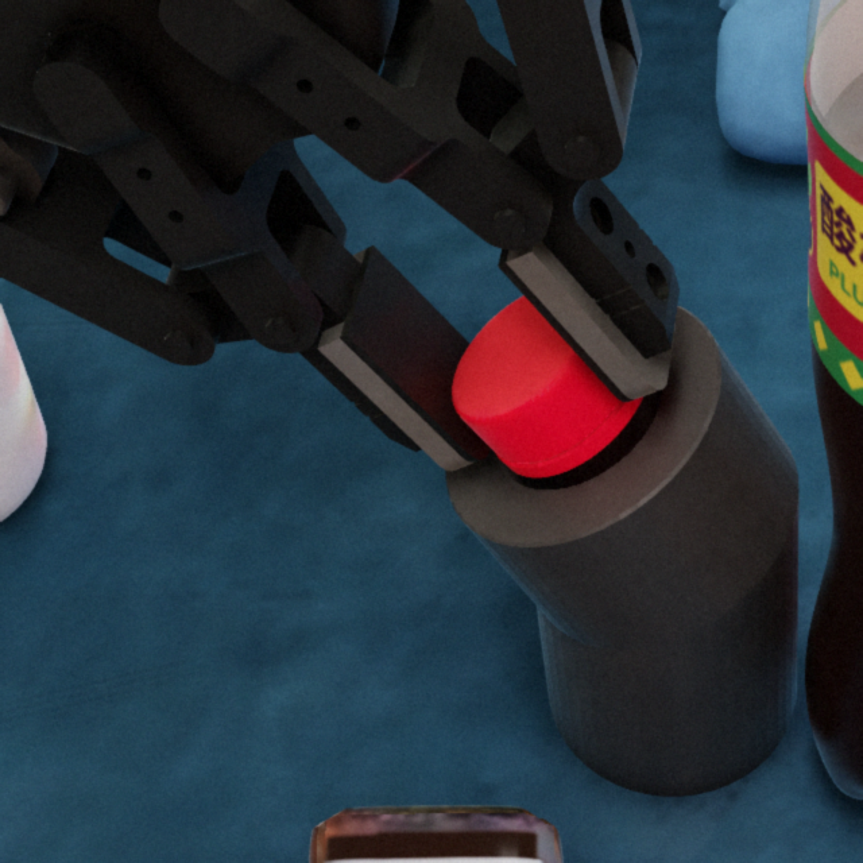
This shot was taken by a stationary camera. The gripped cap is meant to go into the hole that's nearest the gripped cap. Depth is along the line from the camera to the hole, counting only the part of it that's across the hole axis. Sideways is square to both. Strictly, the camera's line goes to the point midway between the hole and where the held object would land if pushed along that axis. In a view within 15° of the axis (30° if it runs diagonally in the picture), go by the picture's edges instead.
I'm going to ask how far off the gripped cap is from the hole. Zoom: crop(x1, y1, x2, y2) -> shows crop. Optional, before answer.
crop(430, 280, 770, 620)
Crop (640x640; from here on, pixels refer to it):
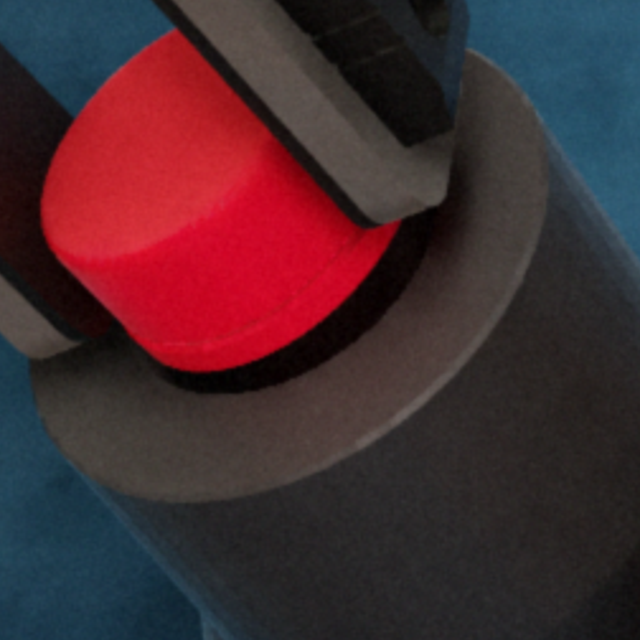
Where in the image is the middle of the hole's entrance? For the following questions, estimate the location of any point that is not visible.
[277, 256]
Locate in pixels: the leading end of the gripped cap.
[273, 238]
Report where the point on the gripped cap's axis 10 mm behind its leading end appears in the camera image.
[210, 171]
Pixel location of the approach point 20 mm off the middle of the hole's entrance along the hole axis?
[173, 122]
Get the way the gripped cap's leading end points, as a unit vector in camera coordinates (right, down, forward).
[0.61, 0.60, 0.52]
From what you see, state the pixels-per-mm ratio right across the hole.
10.8
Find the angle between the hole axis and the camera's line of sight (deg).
50
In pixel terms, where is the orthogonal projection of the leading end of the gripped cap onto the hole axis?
[261, 234]
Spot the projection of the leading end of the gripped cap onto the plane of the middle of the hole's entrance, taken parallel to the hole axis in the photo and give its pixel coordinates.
[289, 259]
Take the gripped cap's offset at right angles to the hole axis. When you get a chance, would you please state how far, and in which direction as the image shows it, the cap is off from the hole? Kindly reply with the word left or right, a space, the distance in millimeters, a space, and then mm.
right 0.7 mm
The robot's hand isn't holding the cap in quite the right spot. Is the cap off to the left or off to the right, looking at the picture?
It's off to the right.
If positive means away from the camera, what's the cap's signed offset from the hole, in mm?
-1.4 mm
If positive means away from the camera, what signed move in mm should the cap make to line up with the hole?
+1.4 mm
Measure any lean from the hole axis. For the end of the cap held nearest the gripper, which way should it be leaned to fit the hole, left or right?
right
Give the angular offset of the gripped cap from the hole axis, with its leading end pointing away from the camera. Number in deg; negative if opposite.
-6
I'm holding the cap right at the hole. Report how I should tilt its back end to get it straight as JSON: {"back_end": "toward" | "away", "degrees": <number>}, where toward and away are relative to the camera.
{"back_end": "toward", "degrees": 6}
